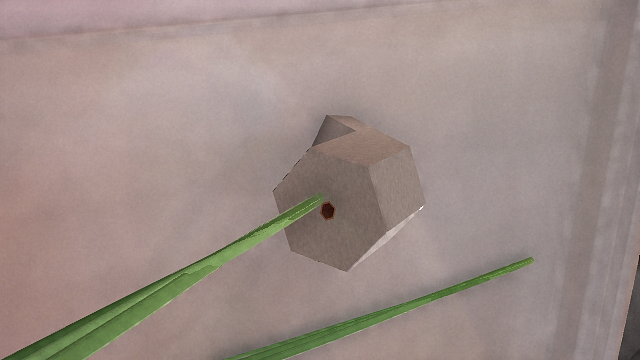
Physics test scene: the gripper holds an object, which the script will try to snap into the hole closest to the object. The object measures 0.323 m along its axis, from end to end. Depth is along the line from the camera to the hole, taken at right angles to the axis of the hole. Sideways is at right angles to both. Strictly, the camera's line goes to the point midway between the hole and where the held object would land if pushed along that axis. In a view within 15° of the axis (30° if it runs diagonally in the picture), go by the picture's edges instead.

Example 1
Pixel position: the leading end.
[320, 197]
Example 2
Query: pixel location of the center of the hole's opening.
[327, 210]
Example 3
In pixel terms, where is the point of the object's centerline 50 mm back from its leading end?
[245, 240]
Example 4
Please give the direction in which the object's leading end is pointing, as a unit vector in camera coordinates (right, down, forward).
[0.35, -0.18, 0.92]
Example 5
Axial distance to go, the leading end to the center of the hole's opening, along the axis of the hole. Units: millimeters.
1 mm
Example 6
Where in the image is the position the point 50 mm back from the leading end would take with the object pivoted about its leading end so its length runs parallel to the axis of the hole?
[226, 245]
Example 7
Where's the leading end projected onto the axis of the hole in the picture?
[326, 211]
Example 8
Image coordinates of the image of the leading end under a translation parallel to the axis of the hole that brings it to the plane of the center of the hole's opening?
[321, 197]
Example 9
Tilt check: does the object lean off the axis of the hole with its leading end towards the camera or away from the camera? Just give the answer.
Away
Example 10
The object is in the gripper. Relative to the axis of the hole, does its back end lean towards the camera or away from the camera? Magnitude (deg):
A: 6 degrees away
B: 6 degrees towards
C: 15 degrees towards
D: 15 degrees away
B
